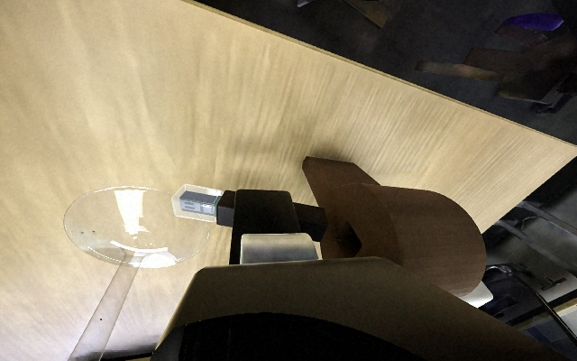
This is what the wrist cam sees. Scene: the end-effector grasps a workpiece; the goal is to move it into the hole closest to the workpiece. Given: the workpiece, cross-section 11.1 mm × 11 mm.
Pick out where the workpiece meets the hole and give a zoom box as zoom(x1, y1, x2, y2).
zoom(270, 180, 390, 300)
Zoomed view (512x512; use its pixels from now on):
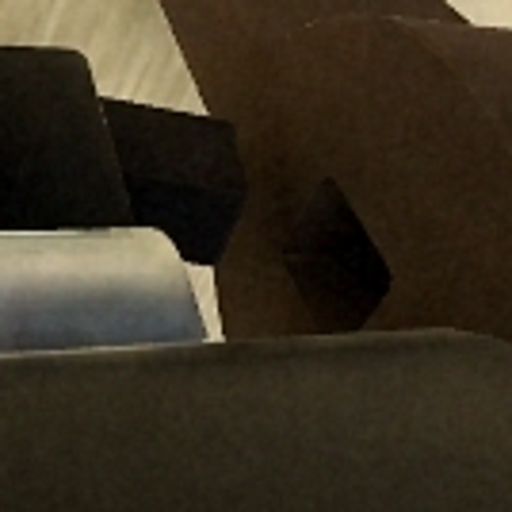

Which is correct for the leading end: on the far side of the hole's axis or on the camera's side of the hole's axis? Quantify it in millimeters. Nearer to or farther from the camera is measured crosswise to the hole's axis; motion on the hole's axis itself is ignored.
far side, 9 mm

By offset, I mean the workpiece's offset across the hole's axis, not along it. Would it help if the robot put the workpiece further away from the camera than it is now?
No

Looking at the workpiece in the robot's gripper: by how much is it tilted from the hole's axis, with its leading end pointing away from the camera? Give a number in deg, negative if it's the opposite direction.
-12

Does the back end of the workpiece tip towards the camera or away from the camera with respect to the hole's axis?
away

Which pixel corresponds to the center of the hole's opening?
(331, 264)

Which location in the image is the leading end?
(228, 193)

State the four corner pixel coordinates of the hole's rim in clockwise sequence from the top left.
(328, 170), (397, 279), (335, 364), (279, 253)

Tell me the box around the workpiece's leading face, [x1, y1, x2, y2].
[207, 117, 253, 273]

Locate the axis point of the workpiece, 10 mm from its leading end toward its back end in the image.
(133, 176)

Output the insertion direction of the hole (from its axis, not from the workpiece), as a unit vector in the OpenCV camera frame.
[0.94, 0.09, 0.32]

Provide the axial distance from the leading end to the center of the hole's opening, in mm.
5 mm

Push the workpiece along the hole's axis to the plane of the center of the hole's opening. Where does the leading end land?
(272, 194)
